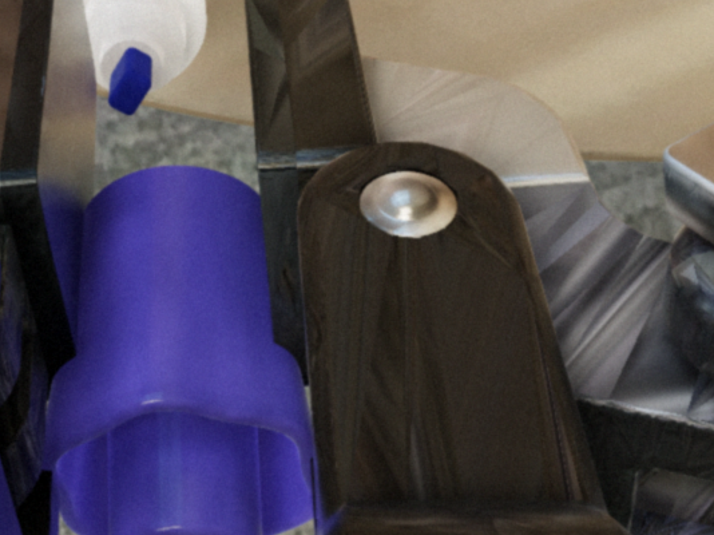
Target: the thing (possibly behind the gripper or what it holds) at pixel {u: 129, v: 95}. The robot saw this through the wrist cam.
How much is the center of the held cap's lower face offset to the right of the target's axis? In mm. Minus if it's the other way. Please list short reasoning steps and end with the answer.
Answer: Leading end at (176,232), target at (129,95)
Gap along the axis ≈ 32.4 mm
Pushed straight on, it lands at (173,71)
Its miss has a component of 42.9 px right
Scale that way ≈ 9.63 px/mm
Offset = 42.9 / 9.63 = 4.5 mm
Answer: 4.5
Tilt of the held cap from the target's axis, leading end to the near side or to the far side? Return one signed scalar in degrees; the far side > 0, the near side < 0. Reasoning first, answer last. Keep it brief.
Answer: If it were straight, the held cap would be seen about 31° from end-on
It's seen about 48° from end-on
Its back end leans 48 - 31 = 17° to the far side, so its leading end points to the near side
Answer: -17
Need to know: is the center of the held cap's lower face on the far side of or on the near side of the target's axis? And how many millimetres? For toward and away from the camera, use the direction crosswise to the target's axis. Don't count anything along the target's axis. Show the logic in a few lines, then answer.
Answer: Leading end at (176,232), target at (129,95)
Gap along the axis ≈ 32.4 mm
Pushed straight on, it lands at (173,71)
Its miss has a component of 25.3 px to the near side
Scale that way ≈ 8.79 px/mm
Offset = 25.3 / 8.79 = 2.9 mm
Answer: Near side, 2.9 mm
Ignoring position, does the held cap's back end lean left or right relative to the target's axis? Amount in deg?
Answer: Right, 1°
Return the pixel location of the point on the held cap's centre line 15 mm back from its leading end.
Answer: (181,391)
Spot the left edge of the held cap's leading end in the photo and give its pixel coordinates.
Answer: (78,231)
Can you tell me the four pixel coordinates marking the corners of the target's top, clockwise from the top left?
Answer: (129,70), (155,87), (130,120), (104,104)
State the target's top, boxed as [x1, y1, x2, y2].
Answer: [104, 70, 155, 120]
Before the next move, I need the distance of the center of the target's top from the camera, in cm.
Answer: 13.5 cm
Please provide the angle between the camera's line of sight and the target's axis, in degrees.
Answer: 25°
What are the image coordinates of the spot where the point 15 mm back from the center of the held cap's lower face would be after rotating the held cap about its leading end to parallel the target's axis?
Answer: (178,343)
